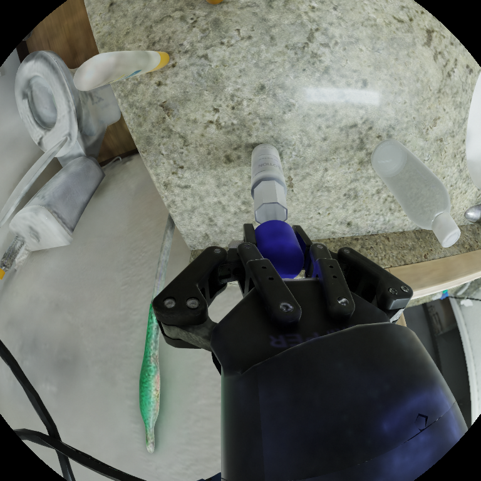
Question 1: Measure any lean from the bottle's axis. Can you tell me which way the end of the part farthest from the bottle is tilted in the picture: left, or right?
Right

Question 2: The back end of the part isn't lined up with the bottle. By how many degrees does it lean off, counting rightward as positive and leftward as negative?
+6°

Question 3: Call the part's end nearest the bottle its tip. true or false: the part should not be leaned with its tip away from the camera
true

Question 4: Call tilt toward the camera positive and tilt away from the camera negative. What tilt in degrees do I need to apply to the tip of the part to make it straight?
+15°

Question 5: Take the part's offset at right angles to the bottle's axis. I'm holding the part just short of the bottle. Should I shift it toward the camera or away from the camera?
I should shift it toward the camera.

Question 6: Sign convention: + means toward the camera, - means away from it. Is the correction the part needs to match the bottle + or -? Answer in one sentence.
The correction is +.

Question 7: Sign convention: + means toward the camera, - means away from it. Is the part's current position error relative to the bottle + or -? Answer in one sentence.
The error is -.
